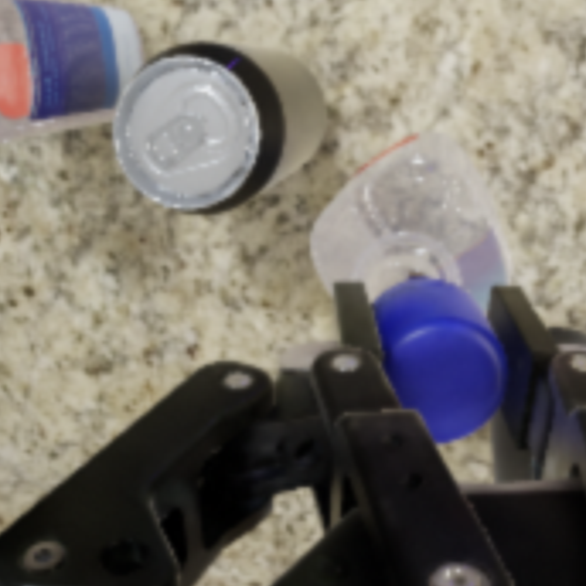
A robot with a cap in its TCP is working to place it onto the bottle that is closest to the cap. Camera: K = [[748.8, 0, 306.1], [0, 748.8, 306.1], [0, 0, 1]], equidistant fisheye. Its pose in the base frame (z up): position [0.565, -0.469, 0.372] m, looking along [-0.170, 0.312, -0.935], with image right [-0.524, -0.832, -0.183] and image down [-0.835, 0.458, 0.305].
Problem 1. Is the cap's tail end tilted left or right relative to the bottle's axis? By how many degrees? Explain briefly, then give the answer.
Leading end at [422, 339]
20 mm back along its center line: [438, 381]
If it were straight, that would be at [418, 373]
The difference has a component of 21.2 px right
At about 4.83 px/mm, that's 21.2 / 4.83 = 4.4 mm
Its tail end leans asin(4.4 / 20) = 13° that way, so its leading end points left
=> right, 13°
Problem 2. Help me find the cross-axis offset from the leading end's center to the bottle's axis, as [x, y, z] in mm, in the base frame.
[1.2, 7.1, 0.0]
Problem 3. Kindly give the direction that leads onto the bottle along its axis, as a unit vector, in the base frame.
[0.00, 0.00, -1.00]
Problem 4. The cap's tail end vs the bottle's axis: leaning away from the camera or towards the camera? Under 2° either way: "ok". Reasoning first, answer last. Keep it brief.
Leading end at [422, 339]
20 mm back along its center line: [438, 381]
If it were straight, that would be at [418, 373]
The difference has a component of 5.7 px away from the camera
At about 4.47 px/mm, that's 5.7 / 4.47 = 1.3 mm
Its tail end leans asin(1.3 / 20) = 4° that way, so its leading end points towards the camera
=> away
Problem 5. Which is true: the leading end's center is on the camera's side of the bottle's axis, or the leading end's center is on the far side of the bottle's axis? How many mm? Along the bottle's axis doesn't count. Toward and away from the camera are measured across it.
camera's side, 3.5 mm
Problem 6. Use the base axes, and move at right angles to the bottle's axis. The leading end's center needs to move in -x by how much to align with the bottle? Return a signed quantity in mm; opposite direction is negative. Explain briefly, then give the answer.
Move right ≈ -6.4 mm, along [-0.62, -0.79, 0.00]
Move away from the camera ≈ 3.5 mm, along [-0.79, 0.62, 0.00]
x: -6.4 × -0.62 + 3.5 × -0.79 = 1.2 mm
=> -1.2
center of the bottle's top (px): [401, 305]
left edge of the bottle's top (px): [356, 298]
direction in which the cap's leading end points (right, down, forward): [-0.03, -0.39, 0.92]
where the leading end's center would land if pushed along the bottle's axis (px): [426, 296]
